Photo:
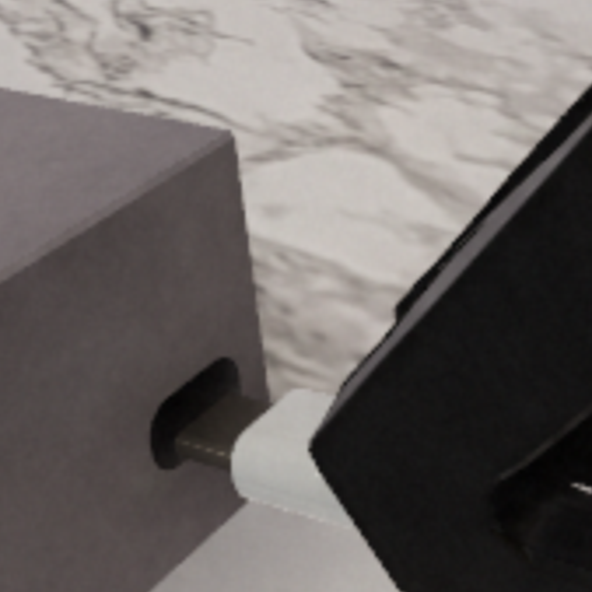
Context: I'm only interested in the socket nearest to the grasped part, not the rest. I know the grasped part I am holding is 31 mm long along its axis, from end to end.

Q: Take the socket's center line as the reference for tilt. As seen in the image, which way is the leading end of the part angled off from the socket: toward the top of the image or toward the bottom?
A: bottom
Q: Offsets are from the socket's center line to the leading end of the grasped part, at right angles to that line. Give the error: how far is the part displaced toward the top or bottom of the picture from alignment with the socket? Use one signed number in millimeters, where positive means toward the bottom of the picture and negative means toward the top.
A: +0.7 mm
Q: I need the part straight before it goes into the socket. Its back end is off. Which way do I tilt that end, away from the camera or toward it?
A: Away from the camera.
